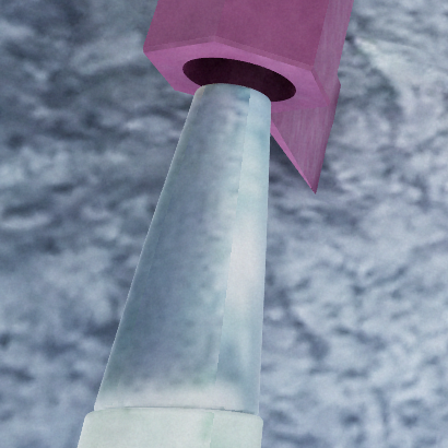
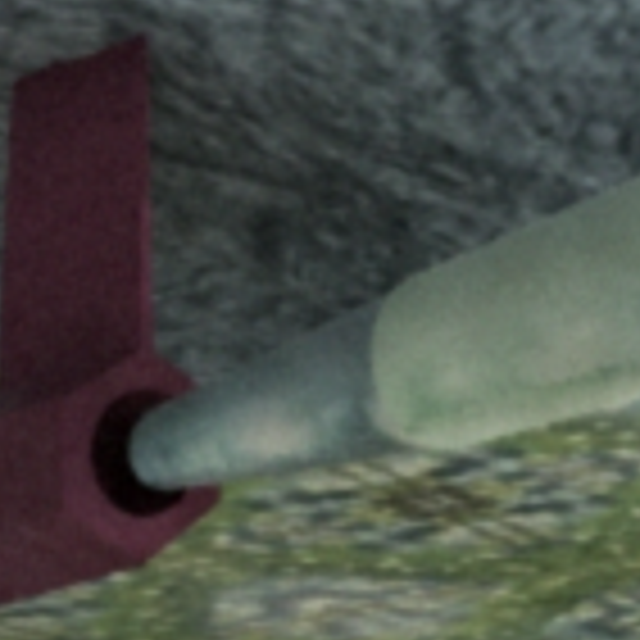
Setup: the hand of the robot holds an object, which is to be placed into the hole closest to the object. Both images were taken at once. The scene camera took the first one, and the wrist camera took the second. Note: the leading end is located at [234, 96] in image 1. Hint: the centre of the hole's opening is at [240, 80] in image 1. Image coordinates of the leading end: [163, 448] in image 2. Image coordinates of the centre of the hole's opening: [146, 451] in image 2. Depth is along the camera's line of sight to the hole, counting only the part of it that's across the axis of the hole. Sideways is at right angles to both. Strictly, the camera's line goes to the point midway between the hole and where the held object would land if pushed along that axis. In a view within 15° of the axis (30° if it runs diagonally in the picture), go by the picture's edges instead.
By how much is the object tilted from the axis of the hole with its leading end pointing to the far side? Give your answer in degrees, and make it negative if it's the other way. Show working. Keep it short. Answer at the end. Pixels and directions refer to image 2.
Leading end at [163, 448]
50 mm back along its center line: [571, 323]
If it were straight, that would be at [592, 317]
The difference has a component of 20.6 px to the near side
At about 6.6 px/mm, that's 20.6 / 6.6 = 3.1 mm
Its rear end leans asin(3.1 / 50) = 4° that way, so its leading end points to the far side
So: +4
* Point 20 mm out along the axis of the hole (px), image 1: [194, 246]
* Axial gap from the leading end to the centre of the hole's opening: 2.1 mm
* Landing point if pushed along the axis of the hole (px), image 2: [147, 453]
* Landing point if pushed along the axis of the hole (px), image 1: [238, 80]
